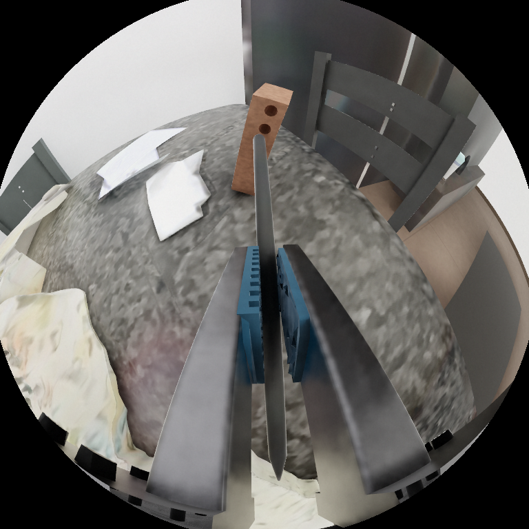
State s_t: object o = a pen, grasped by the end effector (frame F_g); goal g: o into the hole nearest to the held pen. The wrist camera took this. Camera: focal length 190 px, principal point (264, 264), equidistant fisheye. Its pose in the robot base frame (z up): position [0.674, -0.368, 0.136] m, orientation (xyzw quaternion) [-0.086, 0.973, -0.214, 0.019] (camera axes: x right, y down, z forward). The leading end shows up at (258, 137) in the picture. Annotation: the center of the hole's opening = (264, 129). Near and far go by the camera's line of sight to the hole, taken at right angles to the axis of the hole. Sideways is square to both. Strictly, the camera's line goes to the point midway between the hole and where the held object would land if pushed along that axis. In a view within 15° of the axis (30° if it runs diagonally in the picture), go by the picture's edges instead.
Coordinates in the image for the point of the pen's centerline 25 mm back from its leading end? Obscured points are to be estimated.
(260, 161)
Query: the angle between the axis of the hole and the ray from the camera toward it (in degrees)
26
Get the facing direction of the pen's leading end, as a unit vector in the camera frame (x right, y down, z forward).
[-0.05, -0.95, 0.31]
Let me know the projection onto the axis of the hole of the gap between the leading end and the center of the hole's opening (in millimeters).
20.0
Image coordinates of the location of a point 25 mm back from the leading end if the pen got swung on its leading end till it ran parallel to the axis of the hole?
(250, 156)
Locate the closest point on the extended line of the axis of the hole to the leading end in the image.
(259, 140)
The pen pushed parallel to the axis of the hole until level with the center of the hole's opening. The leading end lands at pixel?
(264, 126)
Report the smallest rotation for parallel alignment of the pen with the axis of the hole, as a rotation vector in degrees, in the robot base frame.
[7, 0, -13]
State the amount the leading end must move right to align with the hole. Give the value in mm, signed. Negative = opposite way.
1.1
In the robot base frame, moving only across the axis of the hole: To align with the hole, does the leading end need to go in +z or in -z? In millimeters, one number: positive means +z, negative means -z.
-2.4
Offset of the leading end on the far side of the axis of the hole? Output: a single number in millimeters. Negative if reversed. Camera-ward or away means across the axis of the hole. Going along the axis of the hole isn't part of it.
-2.1
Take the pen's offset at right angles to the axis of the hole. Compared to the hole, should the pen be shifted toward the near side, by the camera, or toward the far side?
Toward the far side, 2.1 mm.
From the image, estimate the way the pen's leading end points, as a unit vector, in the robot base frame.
[0.23, -0.97, 0.11]
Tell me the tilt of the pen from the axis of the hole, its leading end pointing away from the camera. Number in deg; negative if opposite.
-1
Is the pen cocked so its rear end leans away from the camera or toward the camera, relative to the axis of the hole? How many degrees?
1° away
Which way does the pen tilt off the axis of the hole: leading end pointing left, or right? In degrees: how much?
15° left
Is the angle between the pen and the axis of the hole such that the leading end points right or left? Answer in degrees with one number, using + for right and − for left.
-15
